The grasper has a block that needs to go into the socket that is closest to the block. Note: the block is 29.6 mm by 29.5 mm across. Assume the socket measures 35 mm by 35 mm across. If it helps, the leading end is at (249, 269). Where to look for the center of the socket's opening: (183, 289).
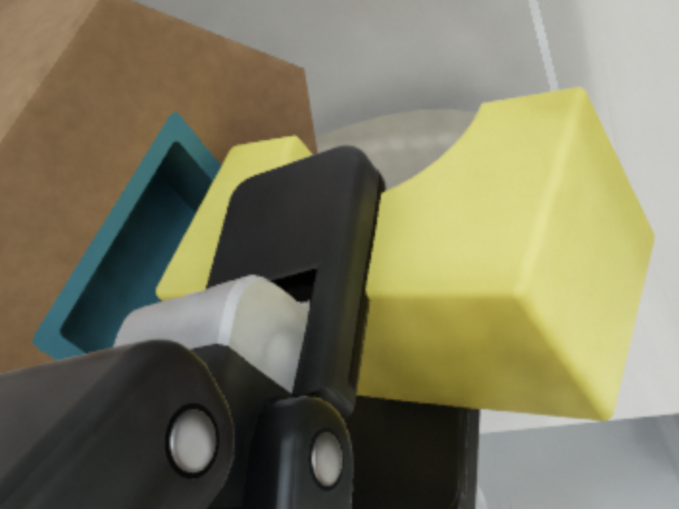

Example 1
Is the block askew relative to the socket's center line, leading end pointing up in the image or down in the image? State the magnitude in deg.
down, 10°
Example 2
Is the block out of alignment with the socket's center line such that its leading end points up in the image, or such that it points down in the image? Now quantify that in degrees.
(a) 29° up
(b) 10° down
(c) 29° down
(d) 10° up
b
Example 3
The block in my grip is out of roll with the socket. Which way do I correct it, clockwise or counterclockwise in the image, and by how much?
Counterclockwise, by 3°.
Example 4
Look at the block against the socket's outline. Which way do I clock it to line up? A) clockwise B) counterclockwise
B
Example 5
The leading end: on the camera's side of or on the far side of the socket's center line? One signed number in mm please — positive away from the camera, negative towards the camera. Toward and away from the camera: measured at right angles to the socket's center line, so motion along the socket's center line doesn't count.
7.2
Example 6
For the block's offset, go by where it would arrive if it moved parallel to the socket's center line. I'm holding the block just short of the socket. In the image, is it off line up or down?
up
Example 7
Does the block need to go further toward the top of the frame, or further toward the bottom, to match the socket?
Further toward the bottom
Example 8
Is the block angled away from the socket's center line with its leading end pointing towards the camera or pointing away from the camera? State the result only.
away
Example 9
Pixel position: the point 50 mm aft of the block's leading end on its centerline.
(523, 261)
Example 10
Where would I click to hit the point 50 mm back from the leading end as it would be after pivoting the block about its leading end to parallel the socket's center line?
(533, 334)
